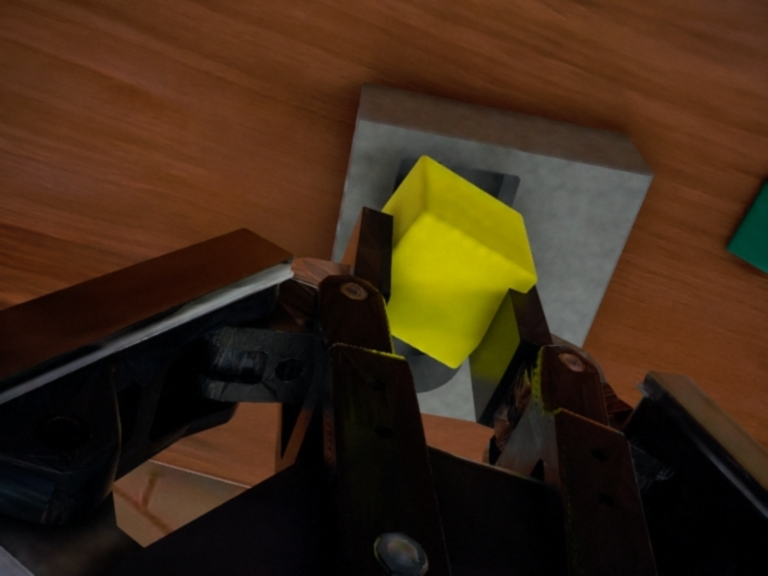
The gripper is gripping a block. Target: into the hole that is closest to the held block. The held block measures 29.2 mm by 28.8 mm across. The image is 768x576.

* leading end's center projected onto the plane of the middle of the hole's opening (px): (437, 212)
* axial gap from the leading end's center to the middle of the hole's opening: 8.9 mm
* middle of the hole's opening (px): (447, 220)
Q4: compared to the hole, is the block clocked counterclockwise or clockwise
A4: clockwise
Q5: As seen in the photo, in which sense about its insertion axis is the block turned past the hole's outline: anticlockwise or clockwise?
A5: clockwise
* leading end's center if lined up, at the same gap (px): (448, 236)
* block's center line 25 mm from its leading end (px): (441, 284)
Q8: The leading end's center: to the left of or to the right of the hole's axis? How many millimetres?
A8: left, 2.3 mm
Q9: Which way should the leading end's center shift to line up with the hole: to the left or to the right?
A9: right
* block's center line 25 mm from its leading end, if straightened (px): (443, 283)
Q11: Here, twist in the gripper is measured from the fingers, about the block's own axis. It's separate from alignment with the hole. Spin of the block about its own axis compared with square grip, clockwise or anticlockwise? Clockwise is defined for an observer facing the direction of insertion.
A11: clockwise
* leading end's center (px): (438, 229)
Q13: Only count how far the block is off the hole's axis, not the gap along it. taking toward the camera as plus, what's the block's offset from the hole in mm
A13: +2.4 mm
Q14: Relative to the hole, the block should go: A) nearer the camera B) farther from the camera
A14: B
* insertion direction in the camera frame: [0.02, -0.53, 0.85]
